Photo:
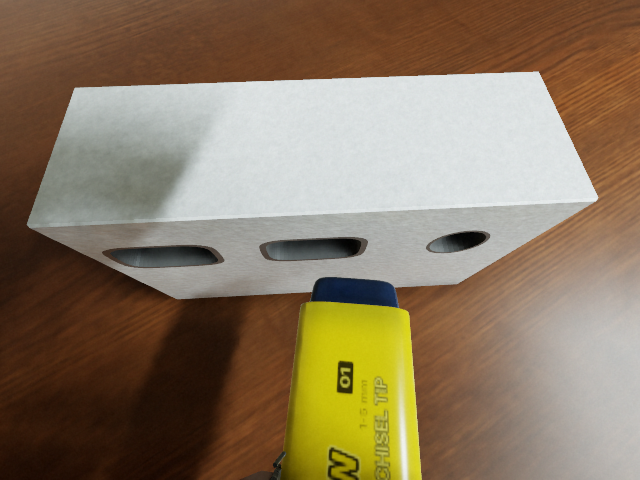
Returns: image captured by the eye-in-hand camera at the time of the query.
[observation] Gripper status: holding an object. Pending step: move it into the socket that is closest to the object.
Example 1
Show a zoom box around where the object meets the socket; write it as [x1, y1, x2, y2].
[140, 110, 510, 480]
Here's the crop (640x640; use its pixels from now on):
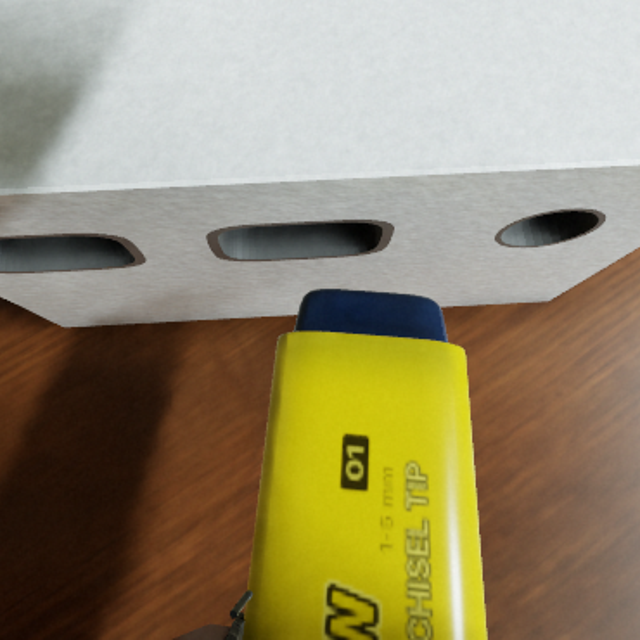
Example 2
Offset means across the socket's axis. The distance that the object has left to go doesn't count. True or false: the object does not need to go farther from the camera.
False
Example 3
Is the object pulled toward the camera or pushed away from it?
pulled
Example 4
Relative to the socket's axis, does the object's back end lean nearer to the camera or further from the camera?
Nearer
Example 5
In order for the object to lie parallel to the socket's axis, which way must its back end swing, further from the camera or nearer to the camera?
Further
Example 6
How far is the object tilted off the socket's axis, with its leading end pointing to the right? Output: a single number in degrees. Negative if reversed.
+7
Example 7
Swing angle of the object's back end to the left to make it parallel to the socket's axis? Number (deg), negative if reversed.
-7
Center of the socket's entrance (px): [301, 242]
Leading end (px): [369, 301]
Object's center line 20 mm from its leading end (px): [365, 458]
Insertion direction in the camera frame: [-0.06, -0.92, 0.39]
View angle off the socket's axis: 69°
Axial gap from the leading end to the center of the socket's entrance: 12.1 mm
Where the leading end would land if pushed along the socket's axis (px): [361, 221]
